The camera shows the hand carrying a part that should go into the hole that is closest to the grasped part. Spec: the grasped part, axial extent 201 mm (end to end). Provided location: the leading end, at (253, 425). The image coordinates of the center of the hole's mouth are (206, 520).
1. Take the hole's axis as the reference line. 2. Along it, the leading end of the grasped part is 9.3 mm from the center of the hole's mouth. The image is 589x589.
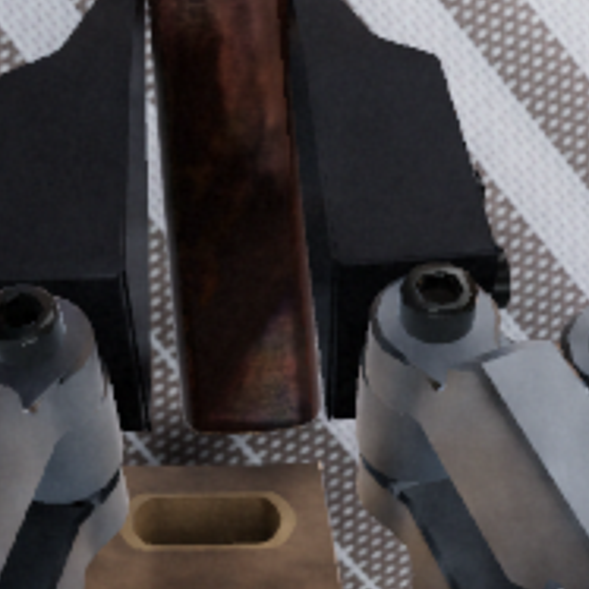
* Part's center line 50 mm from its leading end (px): (223, 45)
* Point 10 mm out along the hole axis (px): (203, 456)
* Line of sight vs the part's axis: 63 degrees
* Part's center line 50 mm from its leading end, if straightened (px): (248, 49)
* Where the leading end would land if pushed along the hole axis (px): (254, 483)
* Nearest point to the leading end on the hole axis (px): (203, 460)
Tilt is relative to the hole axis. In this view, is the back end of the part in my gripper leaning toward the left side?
Yes
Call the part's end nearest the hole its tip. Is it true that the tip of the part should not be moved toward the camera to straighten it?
Yes
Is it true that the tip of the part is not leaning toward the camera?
No
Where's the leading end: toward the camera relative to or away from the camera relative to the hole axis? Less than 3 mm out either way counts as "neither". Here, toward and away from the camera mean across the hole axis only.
Away
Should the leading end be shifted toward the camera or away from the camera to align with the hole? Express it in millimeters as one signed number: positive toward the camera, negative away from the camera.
8
